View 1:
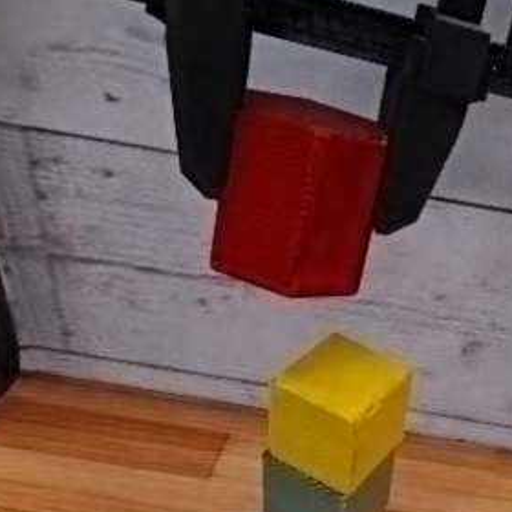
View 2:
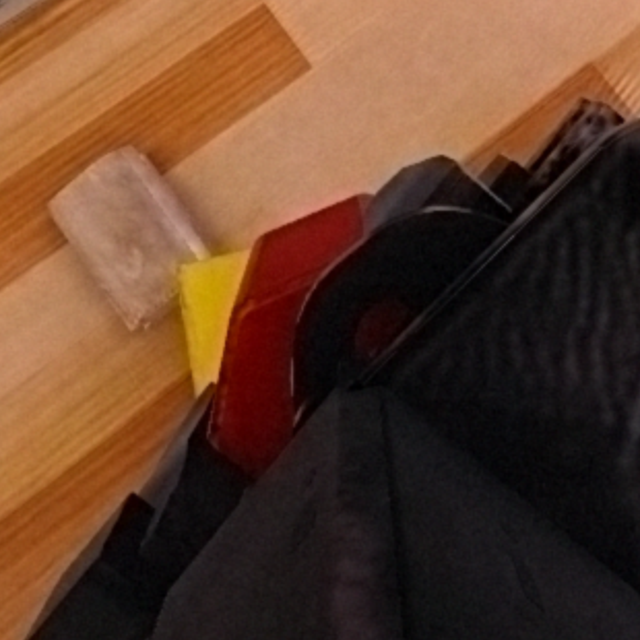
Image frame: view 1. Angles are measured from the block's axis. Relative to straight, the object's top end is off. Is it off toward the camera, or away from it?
away
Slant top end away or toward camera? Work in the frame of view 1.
toward
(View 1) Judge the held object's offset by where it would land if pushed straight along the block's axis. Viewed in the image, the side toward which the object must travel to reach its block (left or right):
Right
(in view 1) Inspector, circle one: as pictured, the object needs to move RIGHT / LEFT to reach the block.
Right
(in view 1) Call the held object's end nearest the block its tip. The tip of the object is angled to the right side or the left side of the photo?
It is angled to the left side.
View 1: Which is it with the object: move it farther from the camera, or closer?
Move it closer to the camera, 13 mm.
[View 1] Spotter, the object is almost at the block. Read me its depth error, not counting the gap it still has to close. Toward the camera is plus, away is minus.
-13 mm
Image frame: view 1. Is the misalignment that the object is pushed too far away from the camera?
Yes
